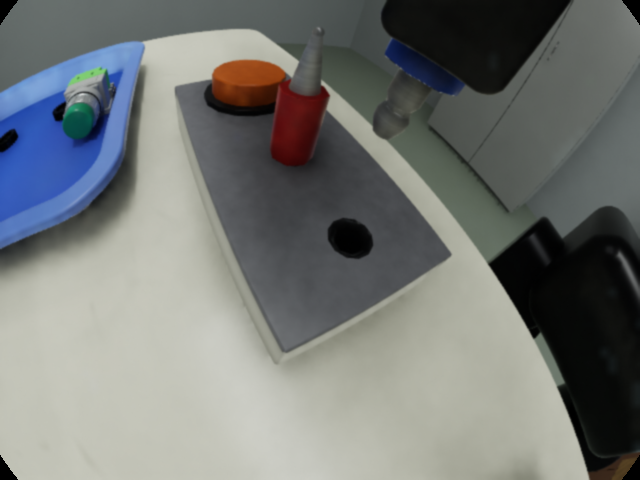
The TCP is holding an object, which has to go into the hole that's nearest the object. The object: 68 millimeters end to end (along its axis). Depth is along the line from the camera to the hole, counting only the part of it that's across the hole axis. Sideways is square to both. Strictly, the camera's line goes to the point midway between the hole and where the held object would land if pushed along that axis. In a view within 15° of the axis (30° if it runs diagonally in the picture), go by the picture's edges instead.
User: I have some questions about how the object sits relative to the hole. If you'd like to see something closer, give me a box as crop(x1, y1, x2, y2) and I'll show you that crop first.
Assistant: crop(200, 0, 490, 290)
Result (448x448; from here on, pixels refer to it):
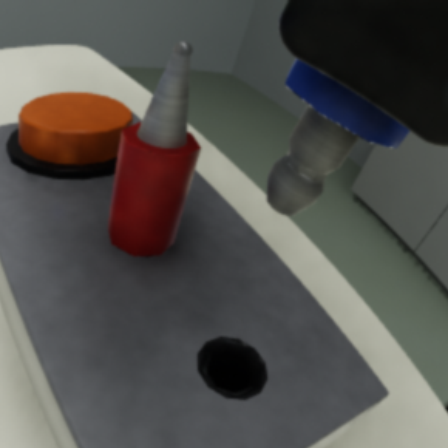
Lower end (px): x=280, y=206
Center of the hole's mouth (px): x=232, y=366
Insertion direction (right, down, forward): [-0.23, 0.54, 0.81]
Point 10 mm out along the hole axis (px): x=250, y=337
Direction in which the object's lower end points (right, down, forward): [-0.31, 0.48, 0.82]
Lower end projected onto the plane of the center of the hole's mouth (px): x=216, y=342
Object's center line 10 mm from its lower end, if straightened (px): x=306, y=151
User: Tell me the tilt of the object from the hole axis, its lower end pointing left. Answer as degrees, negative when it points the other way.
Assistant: 6
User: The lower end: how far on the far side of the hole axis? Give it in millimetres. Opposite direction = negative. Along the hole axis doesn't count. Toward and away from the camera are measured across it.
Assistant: 3.8
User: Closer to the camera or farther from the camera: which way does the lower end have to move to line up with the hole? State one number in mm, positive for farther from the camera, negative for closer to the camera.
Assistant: -3.8
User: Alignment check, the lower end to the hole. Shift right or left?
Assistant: Right
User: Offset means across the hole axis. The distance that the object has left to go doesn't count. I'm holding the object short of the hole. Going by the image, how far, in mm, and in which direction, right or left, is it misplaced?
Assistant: 5.5 mm, left
